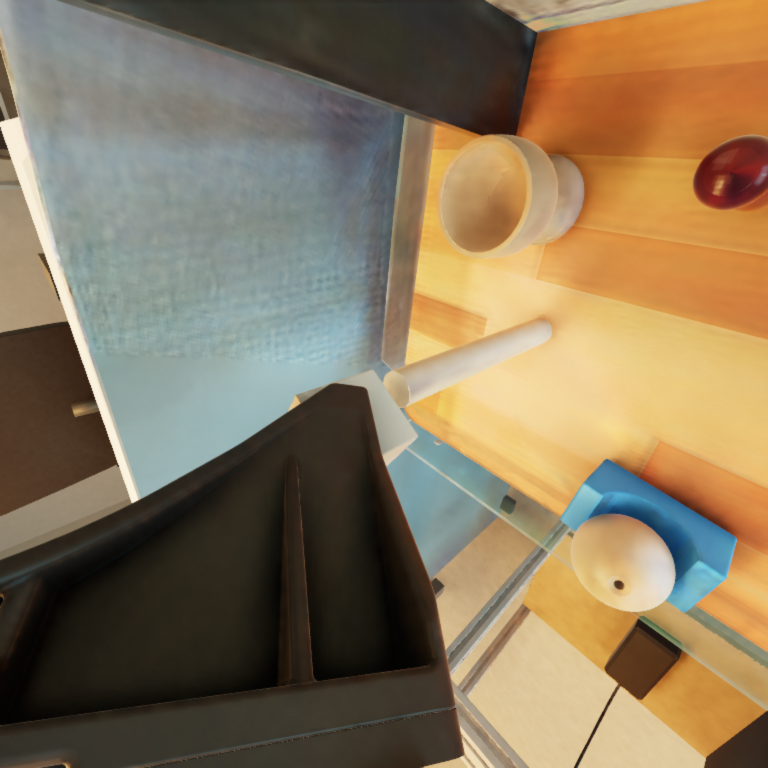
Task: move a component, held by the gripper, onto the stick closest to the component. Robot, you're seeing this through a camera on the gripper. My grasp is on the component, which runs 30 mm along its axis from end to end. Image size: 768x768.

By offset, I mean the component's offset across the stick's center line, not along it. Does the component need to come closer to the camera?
No.
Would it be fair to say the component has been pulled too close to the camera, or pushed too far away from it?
pulled
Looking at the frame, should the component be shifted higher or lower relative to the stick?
Higher
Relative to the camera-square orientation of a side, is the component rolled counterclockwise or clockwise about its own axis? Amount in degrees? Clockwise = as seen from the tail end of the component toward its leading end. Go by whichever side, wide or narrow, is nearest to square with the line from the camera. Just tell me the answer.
16 deg counterclockwise
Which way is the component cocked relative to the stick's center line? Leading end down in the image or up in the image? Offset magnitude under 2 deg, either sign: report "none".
none
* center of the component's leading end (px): (378, 421)
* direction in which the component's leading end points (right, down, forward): [0.74, -0.28, 0.62]
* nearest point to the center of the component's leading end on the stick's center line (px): (366, 401)
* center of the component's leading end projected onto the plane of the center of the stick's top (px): (407, 407)
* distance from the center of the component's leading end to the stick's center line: 8.4 mm
